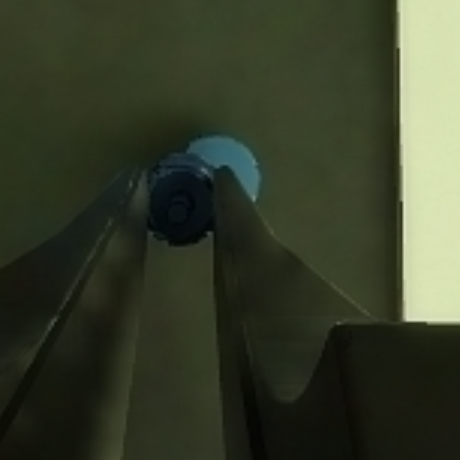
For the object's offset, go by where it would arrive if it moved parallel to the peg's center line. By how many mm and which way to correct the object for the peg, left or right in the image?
6 mm right
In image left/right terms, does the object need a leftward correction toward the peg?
No
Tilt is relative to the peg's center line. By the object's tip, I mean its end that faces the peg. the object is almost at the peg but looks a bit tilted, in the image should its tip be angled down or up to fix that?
its tip should be angled down.
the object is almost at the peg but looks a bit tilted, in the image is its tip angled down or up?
its tip is angled up.
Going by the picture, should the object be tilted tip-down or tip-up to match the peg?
tip-down
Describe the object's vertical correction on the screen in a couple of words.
Move it up
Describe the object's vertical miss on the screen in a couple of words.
Too far down
